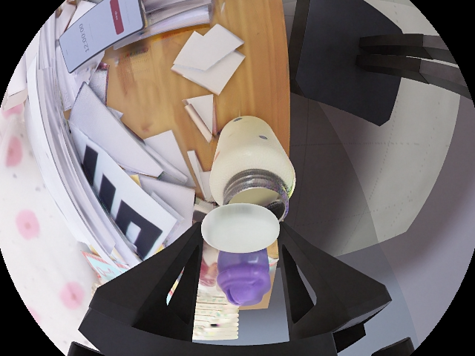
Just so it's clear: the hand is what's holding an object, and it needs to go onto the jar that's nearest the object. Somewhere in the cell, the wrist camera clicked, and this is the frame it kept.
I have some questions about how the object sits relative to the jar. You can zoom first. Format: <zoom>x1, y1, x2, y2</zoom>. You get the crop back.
<zoom>180, 130, 350, 300</zoom>
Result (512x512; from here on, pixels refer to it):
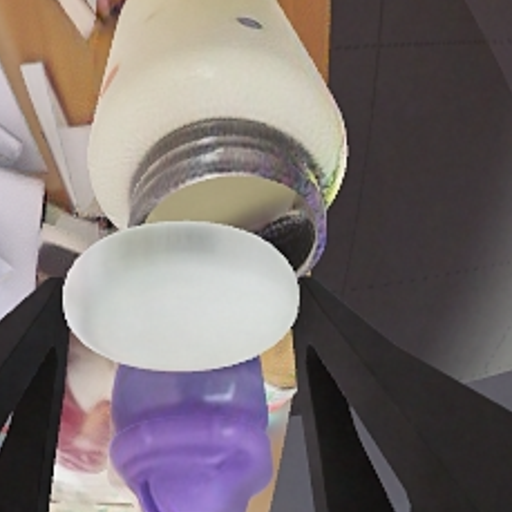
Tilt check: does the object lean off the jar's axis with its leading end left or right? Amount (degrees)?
right, 1.3°
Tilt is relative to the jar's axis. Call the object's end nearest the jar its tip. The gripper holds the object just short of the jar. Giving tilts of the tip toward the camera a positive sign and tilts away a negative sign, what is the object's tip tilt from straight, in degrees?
+10.1°
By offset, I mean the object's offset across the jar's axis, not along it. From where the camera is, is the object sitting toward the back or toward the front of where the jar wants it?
front
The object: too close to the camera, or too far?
Too close
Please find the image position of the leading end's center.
[180, 277]
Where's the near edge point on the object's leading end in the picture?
[170, 215]
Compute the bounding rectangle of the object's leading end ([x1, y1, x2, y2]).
[78, 215, 282, 321]
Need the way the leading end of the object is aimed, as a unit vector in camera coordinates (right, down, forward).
[0.00, -0.70, 0.72]
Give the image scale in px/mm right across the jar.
4.2
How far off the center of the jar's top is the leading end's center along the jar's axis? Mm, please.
9.6 mm
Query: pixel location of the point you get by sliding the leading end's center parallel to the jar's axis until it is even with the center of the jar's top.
[179, 247]
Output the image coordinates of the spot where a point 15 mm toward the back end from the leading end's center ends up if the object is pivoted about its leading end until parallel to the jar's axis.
[182, 332]
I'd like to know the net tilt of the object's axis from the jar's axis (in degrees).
10.2°
